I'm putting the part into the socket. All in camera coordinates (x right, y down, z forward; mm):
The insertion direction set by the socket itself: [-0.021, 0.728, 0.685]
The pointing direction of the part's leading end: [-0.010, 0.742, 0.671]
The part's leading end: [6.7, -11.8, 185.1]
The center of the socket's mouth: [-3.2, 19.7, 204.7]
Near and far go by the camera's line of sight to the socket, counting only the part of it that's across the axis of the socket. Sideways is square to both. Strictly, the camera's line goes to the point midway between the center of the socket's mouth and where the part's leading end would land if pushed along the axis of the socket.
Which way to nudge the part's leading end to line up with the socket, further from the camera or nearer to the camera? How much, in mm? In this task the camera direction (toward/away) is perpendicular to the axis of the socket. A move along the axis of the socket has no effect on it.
7.7 mm nearer
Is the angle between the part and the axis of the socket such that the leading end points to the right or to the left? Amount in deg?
1 deg right
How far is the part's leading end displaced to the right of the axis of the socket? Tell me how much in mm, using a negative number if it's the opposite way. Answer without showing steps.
8.8
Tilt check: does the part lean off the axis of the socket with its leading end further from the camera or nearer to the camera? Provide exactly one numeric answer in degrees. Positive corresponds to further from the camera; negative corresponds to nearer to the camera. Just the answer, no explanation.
-1
